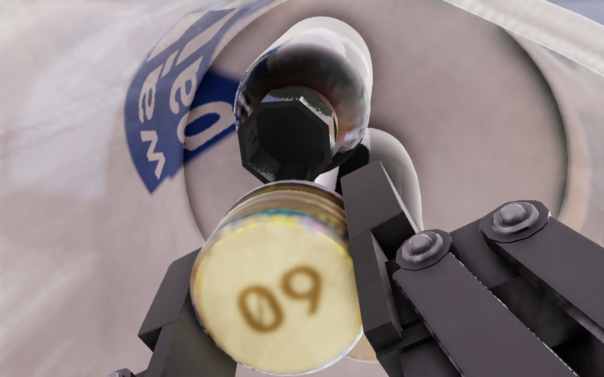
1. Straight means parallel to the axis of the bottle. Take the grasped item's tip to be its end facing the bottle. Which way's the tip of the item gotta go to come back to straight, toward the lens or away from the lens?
Toward

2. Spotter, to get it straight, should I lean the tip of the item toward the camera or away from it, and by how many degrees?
Toward the camera, 7°

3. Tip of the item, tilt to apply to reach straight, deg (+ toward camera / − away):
7°

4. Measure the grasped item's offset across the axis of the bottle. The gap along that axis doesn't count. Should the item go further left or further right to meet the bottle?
left

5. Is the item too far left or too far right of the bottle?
right

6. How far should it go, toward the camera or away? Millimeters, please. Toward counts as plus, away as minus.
+6.5 mm

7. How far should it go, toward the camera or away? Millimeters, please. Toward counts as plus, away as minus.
+6.5 mm

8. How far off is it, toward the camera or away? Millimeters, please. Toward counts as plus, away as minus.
-6.5 mm
